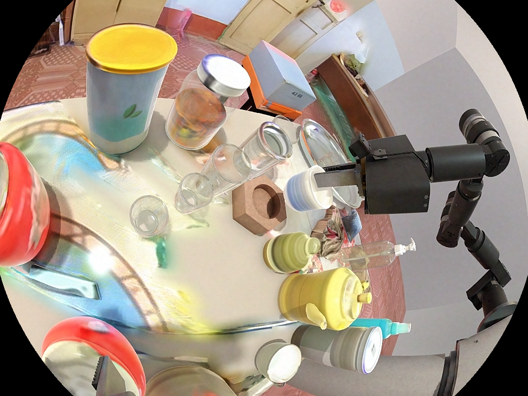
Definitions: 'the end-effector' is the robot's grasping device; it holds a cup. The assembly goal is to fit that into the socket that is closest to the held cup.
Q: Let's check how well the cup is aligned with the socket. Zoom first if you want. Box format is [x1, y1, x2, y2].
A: [230, 160, 340, 270]
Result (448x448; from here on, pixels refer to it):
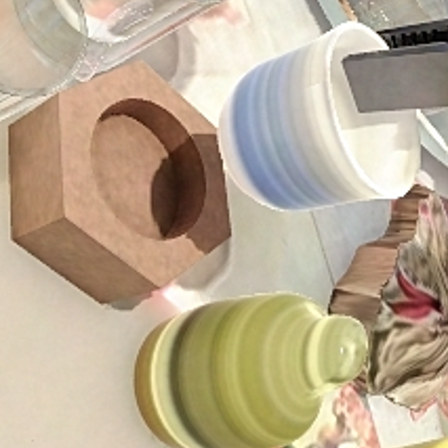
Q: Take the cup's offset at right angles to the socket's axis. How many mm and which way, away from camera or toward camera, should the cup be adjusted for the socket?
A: 9.9 mm toward the camera.
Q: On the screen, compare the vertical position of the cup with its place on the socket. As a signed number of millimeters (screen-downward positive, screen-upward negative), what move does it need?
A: -8.7 mm
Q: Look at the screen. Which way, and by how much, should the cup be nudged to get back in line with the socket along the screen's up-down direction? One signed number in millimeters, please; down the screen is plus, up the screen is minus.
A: -8.7 mm
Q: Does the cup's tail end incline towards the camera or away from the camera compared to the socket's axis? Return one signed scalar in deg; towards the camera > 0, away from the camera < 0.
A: -1
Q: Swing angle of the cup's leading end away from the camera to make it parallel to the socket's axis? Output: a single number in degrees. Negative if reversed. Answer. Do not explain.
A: 1
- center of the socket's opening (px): (151,167)
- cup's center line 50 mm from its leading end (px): (360,113)
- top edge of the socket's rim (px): (120,100)
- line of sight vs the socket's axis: 44 deg
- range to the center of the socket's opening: 32.2 cm
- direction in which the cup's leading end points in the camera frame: [-0.67, 0.23, 0.70]
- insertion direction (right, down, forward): [-0.62, 0.31, 0.72]
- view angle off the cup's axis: 53 deg
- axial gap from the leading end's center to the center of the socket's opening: 44.9 mm
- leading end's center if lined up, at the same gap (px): (226,132)
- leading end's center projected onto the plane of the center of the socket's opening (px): (175,179)
